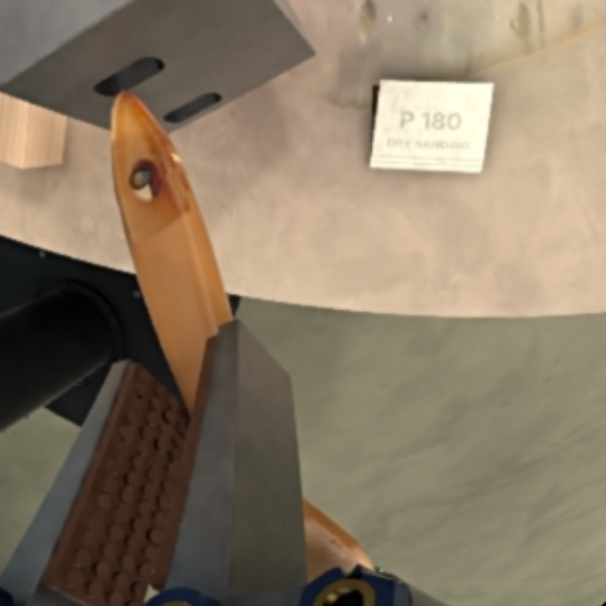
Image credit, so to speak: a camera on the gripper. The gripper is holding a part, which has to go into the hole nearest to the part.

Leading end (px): [123, 92]
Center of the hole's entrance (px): [129, 77]
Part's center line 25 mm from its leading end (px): [143, 161]
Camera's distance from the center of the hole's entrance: 16.2 cm
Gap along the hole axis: 7.2 mm
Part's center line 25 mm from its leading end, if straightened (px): [146, 169]
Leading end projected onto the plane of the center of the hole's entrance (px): [117, 72]

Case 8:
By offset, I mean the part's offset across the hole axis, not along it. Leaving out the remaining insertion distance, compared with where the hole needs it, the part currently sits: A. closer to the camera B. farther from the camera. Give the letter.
A

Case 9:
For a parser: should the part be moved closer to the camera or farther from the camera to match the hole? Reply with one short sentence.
It should be moved farther from the camera.

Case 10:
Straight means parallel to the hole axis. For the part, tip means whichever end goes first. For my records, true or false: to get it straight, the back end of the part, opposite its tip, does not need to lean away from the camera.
False

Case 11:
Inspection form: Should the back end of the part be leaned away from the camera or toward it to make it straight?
The back end should be leaned 13° away from the camera.
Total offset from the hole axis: 6.0 mm
